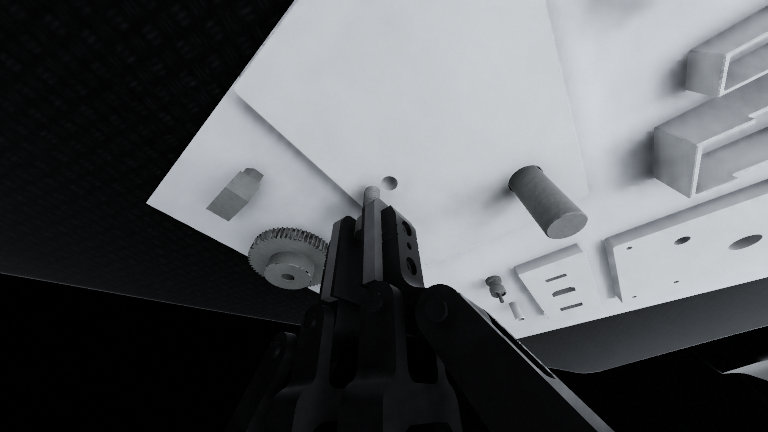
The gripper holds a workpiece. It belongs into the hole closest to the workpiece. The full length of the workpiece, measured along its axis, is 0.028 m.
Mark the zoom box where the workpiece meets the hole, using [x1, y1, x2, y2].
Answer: [300, 150, 400, 250]
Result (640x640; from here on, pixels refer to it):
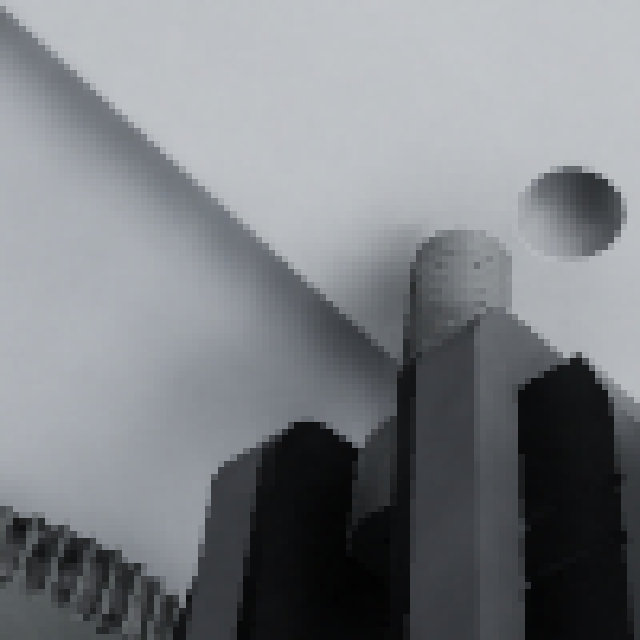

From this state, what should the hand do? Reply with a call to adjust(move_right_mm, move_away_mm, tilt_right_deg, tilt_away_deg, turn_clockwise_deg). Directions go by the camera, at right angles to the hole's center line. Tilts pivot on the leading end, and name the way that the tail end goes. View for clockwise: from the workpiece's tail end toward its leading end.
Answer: adjust(8.8, -0.9, 2, -9, 0)
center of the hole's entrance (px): (569,216)
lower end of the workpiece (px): (462,264)
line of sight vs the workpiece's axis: 45°
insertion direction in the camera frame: [-0.01, -0.66, 0.75]
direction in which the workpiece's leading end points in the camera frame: [0.03, -0.78, 0.63]
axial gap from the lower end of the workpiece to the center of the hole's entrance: 5.5 mm
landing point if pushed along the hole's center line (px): (464,226)
